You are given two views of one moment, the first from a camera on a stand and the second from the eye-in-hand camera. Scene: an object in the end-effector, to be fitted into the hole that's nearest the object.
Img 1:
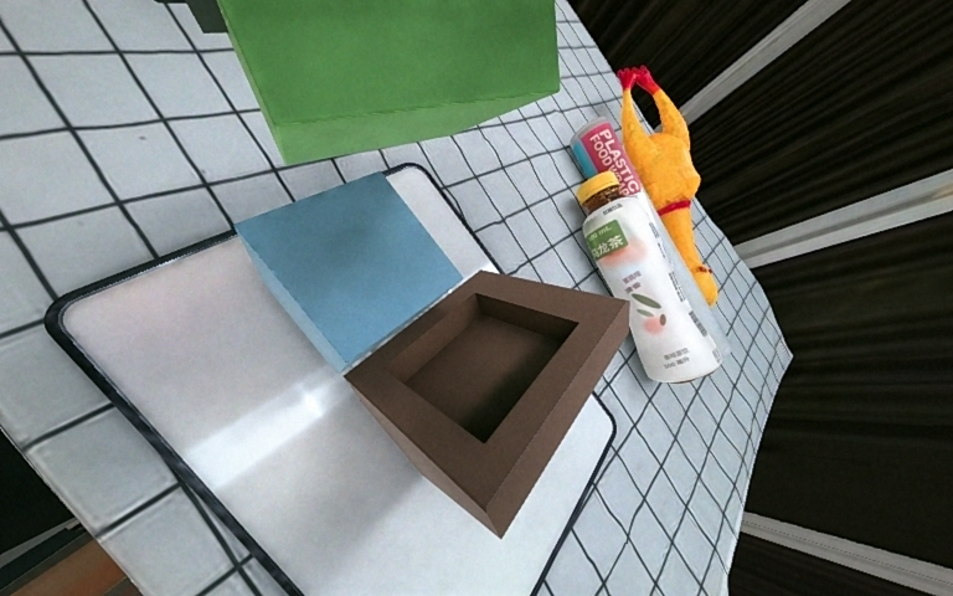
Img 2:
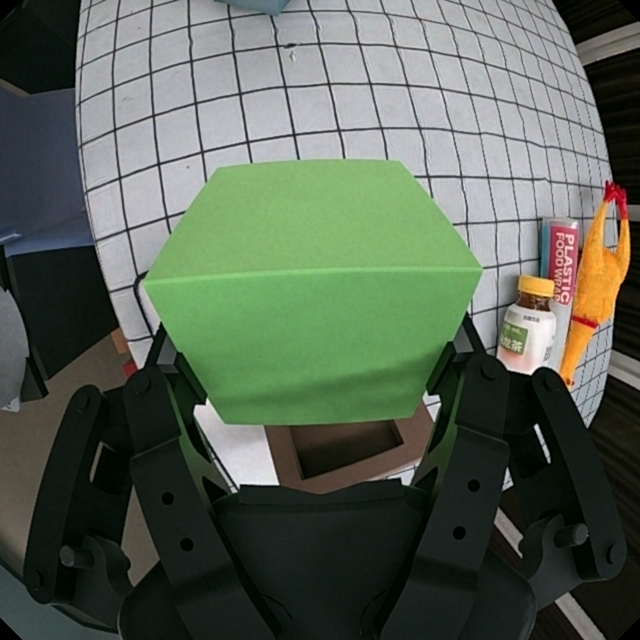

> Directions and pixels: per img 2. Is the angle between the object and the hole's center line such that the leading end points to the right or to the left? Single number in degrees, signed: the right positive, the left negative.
-7

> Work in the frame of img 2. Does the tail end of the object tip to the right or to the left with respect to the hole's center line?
Right

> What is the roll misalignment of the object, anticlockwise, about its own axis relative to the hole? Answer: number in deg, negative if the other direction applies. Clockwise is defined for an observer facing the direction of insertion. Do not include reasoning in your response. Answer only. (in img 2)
-15

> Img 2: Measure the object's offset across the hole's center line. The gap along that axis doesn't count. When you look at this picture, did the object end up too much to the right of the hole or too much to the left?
left

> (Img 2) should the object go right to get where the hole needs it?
yes

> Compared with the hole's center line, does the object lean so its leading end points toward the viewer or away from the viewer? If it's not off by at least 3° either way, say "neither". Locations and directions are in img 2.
Toward

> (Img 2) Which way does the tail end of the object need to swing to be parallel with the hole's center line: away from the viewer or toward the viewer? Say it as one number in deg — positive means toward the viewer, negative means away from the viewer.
4

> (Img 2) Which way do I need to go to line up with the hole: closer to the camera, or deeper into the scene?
Deeper into the scene.

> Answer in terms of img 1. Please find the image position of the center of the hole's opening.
[477, 346]

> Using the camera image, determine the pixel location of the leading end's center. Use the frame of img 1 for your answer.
[402, 135]

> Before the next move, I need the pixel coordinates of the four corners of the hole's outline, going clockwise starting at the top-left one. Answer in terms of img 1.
[382, 368], [474, 292], [579, 322], [484, 444]

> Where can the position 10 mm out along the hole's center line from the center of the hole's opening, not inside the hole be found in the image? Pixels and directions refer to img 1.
[472, 331]

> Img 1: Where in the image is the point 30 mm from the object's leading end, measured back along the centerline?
[369, 16]

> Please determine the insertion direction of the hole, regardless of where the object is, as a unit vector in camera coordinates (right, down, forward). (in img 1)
[0.25, 0.81, 0.53]

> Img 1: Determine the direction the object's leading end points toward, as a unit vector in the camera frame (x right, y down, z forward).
[0.20, 0.88, 0.43]

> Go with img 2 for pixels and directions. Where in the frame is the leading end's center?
[315, 349]

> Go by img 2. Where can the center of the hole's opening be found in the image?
[336, 416]

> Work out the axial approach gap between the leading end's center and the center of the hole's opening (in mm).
100 mm

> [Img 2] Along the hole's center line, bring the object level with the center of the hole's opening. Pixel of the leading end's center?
[333, 421]

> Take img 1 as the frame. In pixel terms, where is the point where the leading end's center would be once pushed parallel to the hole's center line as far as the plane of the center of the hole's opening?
[478, 351]
